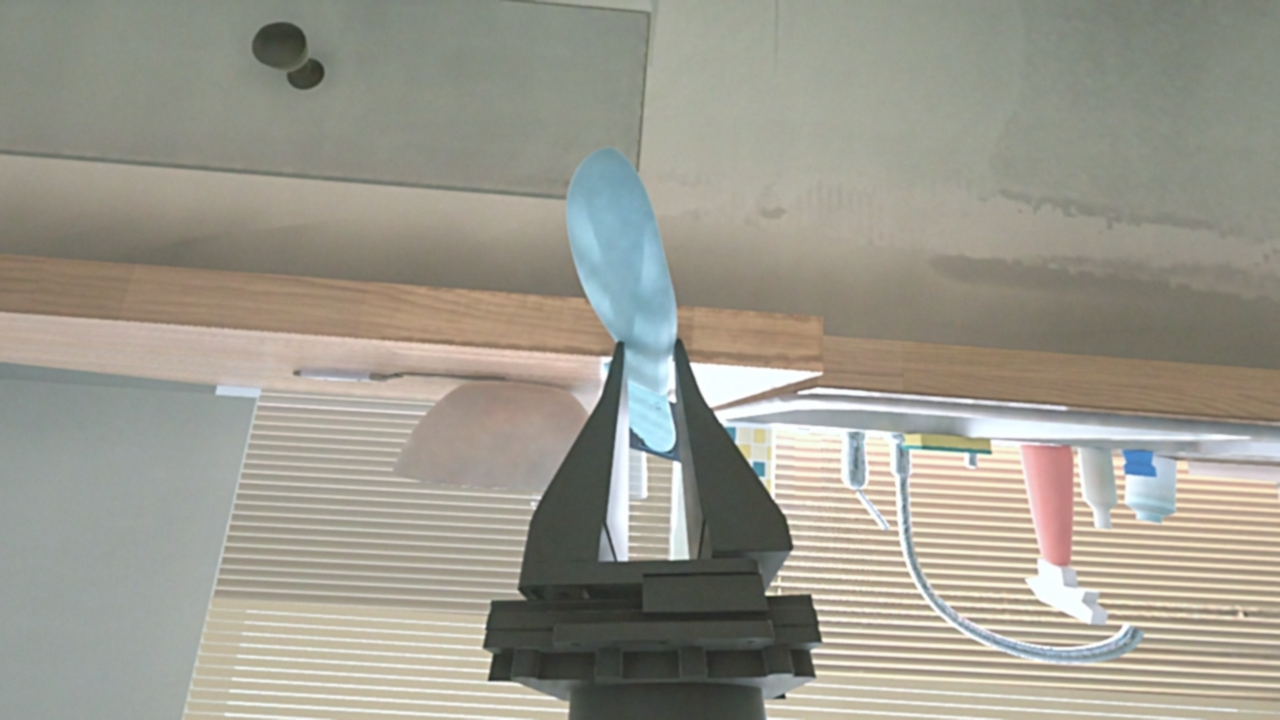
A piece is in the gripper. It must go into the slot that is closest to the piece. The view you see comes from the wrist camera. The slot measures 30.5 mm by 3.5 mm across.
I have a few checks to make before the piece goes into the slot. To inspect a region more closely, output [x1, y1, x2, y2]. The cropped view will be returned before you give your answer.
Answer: [600, 410, 710, 520]
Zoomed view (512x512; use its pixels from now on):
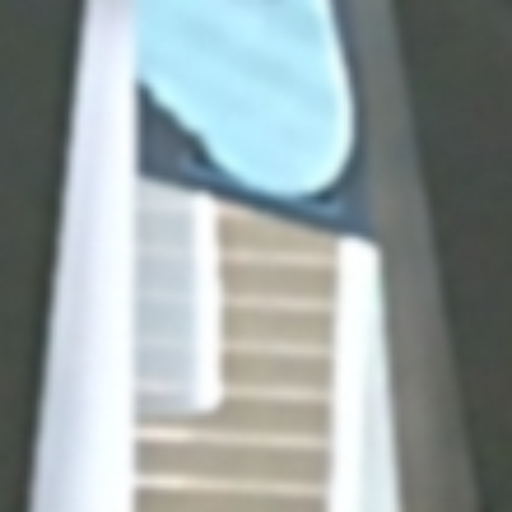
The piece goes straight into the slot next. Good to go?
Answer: Not yet. Swing the piece's tail end 14.3° toward the bottom of the picture, pivoting on its leading end. Roll it 4.2° anticlockwise, as seen from its tail end. Then slide it straight in.
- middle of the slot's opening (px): (261, 184)
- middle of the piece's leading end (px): (261, 183)
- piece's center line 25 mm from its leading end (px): (257, 152)
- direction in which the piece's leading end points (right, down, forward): [0.07, 0.41, 0.91]
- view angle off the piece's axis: 12.3°
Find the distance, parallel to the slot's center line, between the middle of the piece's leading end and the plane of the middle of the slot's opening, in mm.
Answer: Can't tell exactly from nearly end-on: probably 0 to 8 mm. A side view would settle it.
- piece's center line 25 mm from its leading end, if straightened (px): (261, 189)
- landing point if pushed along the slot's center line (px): (261, 183)
